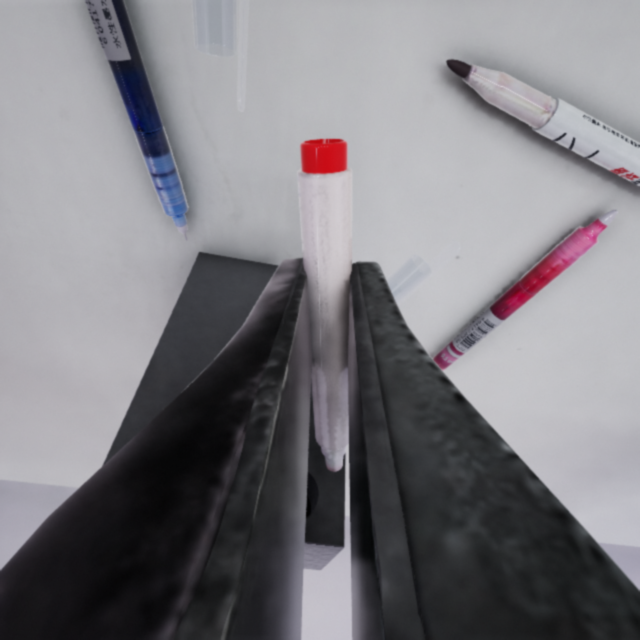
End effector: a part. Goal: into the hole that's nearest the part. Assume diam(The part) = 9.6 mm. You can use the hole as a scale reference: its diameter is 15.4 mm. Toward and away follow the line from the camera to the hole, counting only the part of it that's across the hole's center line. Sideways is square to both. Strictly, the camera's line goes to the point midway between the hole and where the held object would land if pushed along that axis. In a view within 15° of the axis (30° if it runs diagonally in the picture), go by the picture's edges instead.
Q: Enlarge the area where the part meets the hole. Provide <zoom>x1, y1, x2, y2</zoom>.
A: <zoom>180, 340, 410, 570</zoom>
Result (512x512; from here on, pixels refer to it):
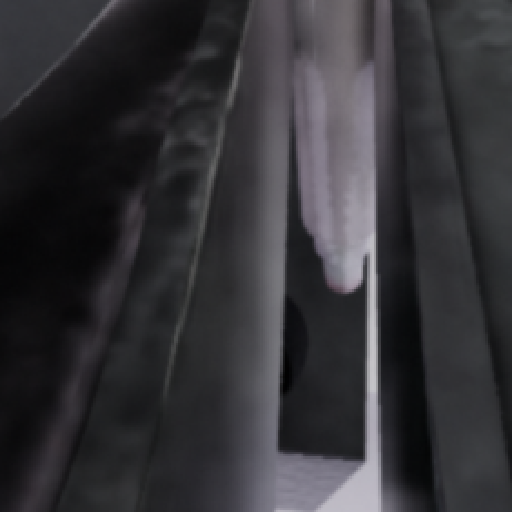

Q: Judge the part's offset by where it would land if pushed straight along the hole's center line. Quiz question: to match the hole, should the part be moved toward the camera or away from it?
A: Toward it

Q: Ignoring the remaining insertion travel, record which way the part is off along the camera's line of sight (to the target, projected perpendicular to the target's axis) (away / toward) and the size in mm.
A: Away, 7.9 mm

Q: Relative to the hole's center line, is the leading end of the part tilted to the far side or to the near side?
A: Near side

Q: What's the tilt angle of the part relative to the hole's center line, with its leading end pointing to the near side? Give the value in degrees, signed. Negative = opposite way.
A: 11

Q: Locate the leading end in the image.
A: (343, 282)

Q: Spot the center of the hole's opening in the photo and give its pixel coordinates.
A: (251, 340)

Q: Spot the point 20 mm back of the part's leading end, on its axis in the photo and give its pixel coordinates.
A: (339, 169)

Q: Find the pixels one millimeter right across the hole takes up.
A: 7.6

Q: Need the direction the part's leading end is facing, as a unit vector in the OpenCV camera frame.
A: [0.04, 0.85, 0.52]

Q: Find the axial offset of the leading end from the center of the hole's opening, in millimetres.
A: 11.4

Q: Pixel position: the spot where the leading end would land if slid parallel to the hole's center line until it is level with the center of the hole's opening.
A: (326, 313)
